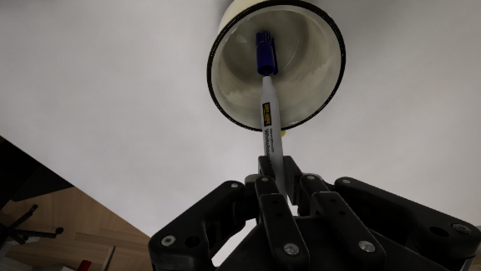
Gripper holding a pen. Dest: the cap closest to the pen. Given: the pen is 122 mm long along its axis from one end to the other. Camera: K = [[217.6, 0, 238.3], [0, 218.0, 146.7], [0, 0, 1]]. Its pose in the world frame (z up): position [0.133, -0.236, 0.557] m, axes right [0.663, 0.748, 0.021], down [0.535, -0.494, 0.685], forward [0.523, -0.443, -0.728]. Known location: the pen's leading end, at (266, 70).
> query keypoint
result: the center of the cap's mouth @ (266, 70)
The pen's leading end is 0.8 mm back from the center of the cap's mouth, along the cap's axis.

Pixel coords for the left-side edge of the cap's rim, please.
(258, 71)

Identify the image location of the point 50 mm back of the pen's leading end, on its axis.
(270, 123)

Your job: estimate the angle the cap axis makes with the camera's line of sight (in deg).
54°

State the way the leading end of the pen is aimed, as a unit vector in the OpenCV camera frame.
[-0.05, -0.96, 0.26]

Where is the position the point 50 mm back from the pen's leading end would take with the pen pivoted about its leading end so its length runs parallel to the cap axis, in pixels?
(271, 122)

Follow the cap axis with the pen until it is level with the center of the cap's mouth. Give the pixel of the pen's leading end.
(266, 70)

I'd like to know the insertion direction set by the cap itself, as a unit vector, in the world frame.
[-0.38, 0.30, -0.87]

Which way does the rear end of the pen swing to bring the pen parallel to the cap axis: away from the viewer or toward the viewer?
Toward

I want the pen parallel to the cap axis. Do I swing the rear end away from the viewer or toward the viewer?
Toward

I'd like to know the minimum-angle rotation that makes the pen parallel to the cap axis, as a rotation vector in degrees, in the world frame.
[-1, -2, 0]
